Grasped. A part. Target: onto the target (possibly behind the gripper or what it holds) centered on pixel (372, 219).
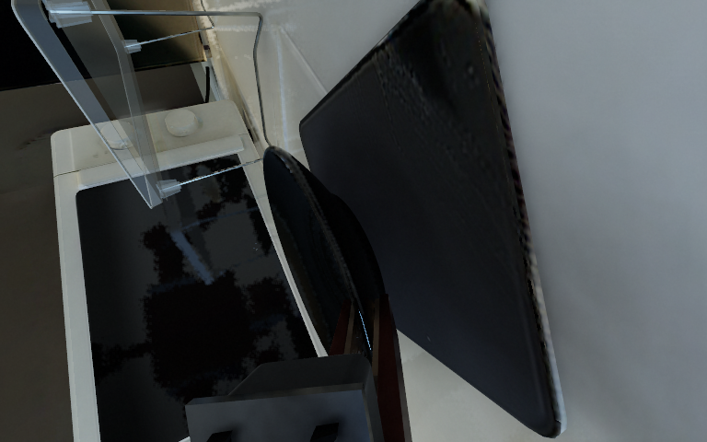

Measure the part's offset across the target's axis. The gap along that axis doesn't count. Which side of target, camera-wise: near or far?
Far.
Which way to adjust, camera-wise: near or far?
Near.
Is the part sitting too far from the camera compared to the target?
Yes
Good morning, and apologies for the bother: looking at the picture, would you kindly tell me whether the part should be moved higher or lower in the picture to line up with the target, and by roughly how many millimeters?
Higher, by 16.7 mm
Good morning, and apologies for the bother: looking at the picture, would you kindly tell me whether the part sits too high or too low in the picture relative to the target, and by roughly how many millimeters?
Too low, by 16.7 mm
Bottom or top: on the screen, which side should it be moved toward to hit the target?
top
